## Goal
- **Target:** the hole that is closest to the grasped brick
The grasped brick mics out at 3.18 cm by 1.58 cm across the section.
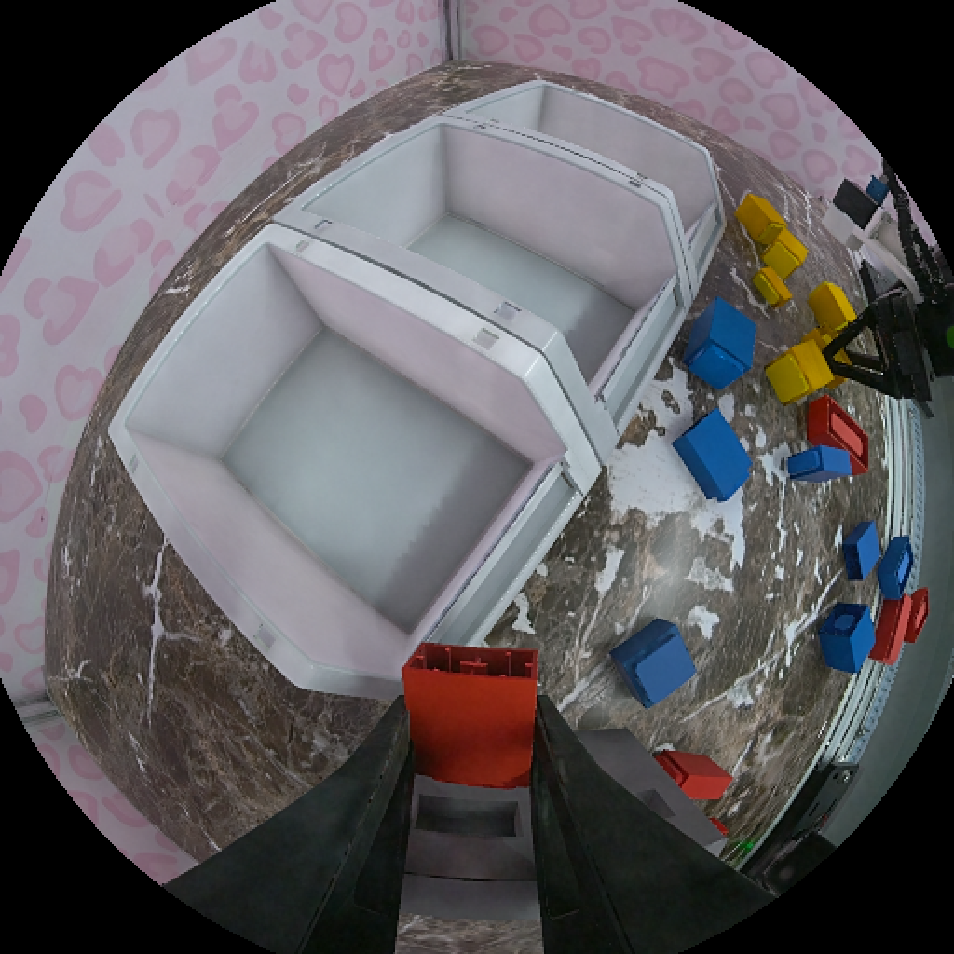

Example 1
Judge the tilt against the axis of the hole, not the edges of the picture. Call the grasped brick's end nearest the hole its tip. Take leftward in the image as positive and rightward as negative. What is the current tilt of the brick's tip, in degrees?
-5.5°
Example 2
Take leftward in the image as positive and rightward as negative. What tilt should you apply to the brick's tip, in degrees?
5.5°
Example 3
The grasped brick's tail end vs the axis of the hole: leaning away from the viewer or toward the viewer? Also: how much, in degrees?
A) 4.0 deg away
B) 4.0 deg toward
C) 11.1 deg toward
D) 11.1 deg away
C
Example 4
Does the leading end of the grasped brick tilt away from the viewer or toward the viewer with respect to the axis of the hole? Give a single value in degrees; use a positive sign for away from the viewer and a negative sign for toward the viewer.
+11.1
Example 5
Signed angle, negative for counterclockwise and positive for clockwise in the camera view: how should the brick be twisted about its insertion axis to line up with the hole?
-9.6°
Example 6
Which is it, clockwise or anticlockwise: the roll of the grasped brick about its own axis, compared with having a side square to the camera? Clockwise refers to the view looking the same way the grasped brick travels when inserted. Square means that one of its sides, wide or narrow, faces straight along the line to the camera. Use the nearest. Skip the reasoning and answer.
Clockwise
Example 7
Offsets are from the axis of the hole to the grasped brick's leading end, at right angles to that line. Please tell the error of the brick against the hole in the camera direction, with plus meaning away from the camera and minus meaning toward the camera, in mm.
-6 mm
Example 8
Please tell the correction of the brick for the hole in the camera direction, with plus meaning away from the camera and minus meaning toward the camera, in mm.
+6 mm
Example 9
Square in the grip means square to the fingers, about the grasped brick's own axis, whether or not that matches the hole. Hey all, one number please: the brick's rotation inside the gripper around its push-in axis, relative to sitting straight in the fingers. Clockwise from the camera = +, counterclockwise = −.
9.6°
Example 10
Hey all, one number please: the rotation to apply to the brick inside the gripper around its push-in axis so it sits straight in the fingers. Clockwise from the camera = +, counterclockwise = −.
-9.6°
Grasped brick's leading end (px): x=475, y=774
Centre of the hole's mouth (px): x=467, y=816
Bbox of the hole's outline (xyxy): [410, 794, 523, 836]
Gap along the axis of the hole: 0.025 m
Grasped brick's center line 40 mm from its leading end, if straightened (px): x=490, y=659
